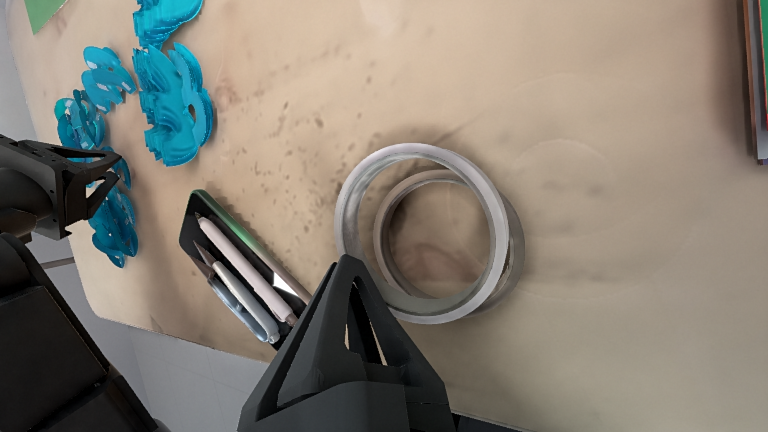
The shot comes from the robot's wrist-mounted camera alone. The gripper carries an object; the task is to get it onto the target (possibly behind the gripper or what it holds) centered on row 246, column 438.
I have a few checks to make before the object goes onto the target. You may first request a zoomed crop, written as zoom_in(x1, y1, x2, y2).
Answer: zoom_in(280, 100, 560, 380)
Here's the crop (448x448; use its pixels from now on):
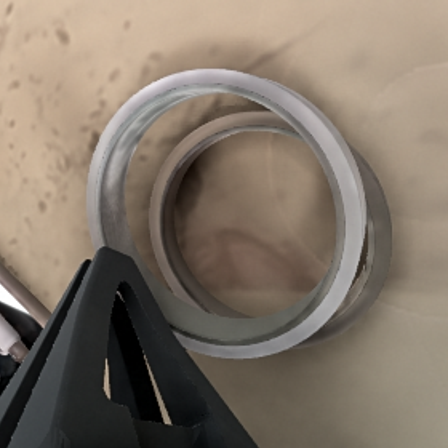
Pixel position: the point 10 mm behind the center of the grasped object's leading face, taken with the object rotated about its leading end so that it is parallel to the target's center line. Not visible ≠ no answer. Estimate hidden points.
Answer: [209, 215]
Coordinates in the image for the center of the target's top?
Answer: [253, 234]
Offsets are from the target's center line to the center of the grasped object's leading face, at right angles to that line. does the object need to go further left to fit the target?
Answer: no
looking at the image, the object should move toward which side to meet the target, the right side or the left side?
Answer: the right side
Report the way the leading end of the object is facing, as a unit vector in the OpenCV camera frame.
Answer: [0.48, -0.15, 0.87]
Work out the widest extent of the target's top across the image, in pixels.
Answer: 254
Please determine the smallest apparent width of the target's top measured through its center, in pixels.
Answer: 228
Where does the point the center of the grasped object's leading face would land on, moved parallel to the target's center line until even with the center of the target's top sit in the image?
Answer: [225, 205]
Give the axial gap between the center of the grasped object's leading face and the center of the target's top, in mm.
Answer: 5.8
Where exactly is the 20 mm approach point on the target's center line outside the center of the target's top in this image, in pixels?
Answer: [235, 251]
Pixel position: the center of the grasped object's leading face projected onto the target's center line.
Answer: [248, 239]
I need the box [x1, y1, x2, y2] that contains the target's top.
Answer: [149, 111, 391, 349]
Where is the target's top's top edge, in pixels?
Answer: [258, 110]
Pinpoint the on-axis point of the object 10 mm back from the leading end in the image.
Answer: [208, 215]
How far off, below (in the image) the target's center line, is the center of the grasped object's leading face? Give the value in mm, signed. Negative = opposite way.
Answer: -9.3
